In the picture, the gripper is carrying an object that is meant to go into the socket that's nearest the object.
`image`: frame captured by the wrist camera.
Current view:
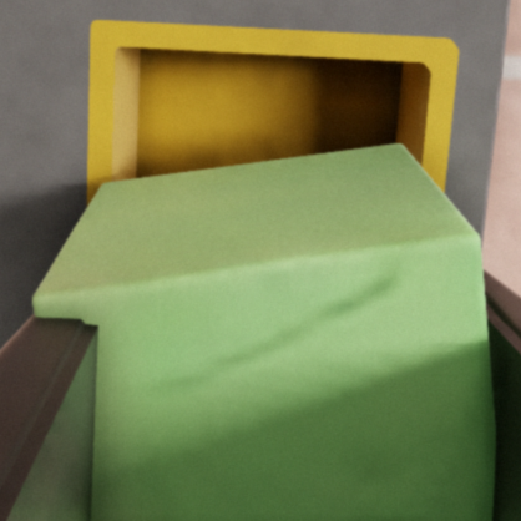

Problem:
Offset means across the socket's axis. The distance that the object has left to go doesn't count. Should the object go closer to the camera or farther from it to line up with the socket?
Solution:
Closer
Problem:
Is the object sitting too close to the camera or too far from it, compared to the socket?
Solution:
Too far
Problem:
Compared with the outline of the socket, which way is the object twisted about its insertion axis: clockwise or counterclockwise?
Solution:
It's twisted counterclockwise.
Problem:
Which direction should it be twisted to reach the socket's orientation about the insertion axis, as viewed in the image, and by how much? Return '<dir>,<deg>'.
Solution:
clockwise,11
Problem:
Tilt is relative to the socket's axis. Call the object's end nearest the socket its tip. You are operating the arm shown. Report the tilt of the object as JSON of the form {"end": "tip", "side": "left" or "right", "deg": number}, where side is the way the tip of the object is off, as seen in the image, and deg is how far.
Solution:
{"end": "tip", "side": "left", "deg": 3}
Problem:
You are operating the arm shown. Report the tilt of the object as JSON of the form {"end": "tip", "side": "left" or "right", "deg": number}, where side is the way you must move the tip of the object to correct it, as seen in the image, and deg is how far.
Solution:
{"end": "tip", "side": "right", "deg": 3}
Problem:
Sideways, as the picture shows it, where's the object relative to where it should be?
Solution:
Too far right
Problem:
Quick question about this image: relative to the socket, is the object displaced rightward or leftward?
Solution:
It's displaced rightward.
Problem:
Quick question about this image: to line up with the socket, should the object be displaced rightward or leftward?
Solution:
It should be displaced leftward.
